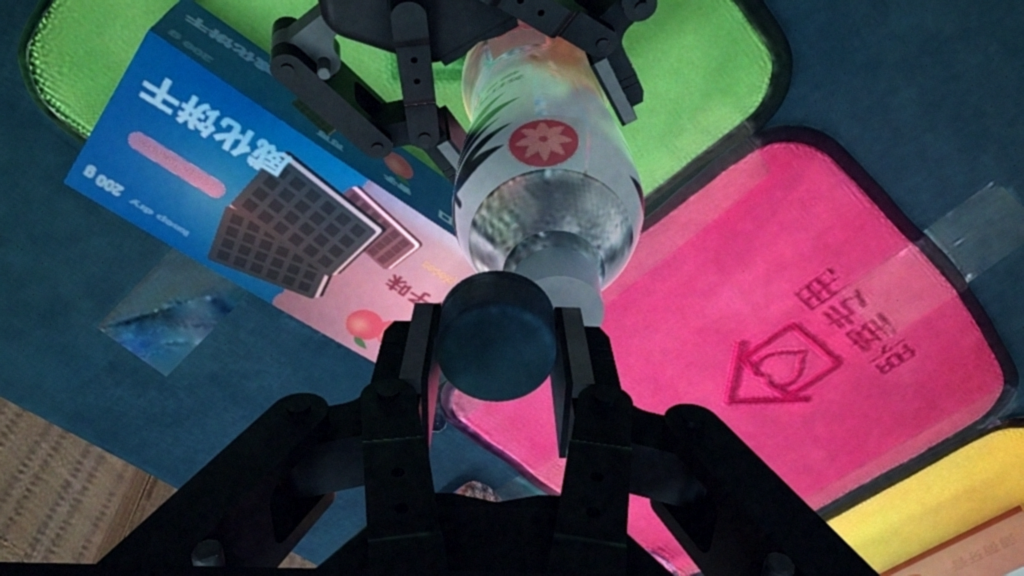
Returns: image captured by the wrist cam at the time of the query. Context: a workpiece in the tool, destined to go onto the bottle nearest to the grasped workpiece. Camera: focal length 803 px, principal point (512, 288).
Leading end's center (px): (497, 320)
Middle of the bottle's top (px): (557, 314)
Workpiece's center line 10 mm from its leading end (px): (496, 340)
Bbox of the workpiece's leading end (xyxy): [438, 269, 554, 367]
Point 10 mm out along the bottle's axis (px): (559, 336)
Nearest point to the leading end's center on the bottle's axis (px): (559, 334)
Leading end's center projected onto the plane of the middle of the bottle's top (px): (497, 300)
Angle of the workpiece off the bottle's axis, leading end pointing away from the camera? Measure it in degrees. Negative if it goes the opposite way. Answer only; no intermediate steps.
5
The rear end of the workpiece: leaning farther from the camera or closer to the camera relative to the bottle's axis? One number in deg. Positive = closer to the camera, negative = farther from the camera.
5
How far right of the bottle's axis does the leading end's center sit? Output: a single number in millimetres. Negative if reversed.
-17.0
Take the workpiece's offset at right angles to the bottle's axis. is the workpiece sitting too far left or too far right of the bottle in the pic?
too far left
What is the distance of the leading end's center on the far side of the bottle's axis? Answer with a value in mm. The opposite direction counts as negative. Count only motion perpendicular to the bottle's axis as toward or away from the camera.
-6.1
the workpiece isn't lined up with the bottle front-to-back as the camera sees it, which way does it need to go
back, away from the camera
